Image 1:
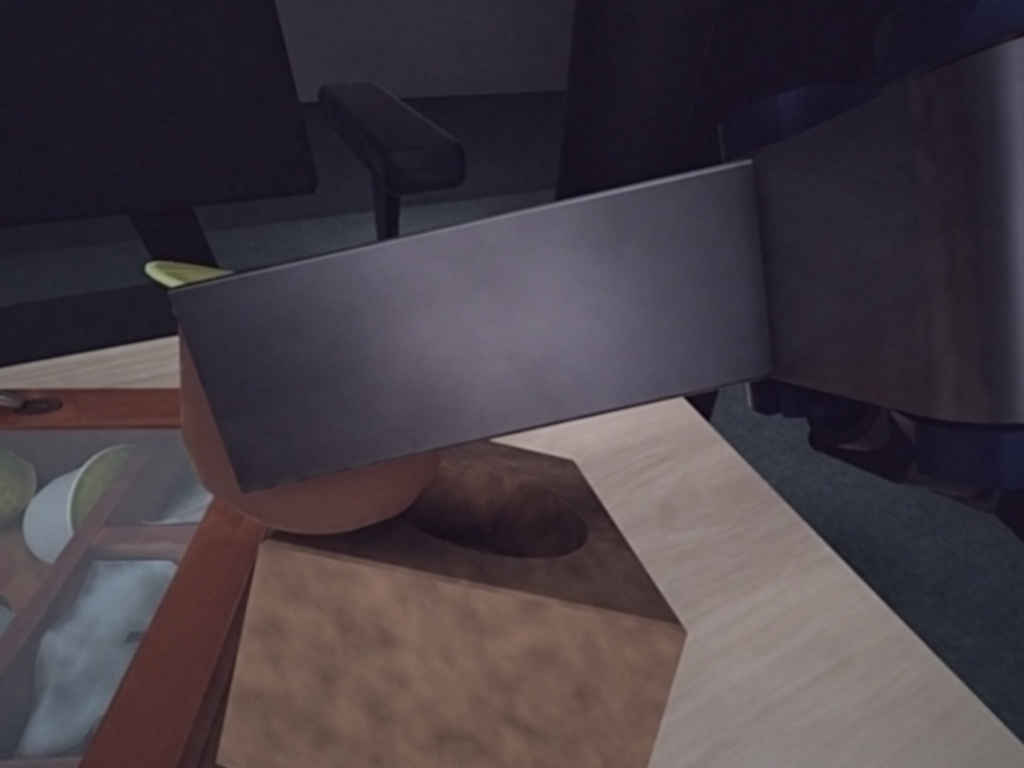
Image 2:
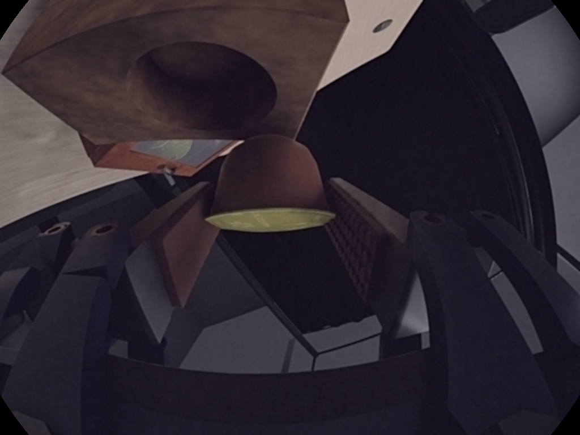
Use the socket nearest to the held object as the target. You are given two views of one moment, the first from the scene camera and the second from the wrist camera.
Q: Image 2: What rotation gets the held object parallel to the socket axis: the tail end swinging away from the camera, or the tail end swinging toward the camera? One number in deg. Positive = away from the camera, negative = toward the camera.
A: 4
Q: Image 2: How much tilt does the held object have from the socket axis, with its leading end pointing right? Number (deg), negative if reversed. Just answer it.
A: -3
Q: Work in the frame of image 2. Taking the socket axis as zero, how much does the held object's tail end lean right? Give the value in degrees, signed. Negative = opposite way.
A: 3
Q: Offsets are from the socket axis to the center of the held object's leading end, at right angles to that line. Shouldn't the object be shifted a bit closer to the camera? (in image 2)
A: Yes
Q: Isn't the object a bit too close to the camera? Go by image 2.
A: No
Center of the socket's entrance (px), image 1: [486, 503]
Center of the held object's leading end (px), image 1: [307, 503]
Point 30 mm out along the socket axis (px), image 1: [516, 378]
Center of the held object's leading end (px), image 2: [269, 144]
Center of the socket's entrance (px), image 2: [199, 97]
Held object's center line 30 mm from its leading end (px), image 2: [270, 212]
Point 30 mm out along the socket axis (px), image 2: [185, 189]
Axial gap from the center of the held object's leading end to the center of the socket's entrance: 2 mm
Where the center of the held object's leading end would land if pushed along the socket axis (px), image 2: [269, 140]
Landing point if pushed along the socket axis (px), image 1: [305, 514]
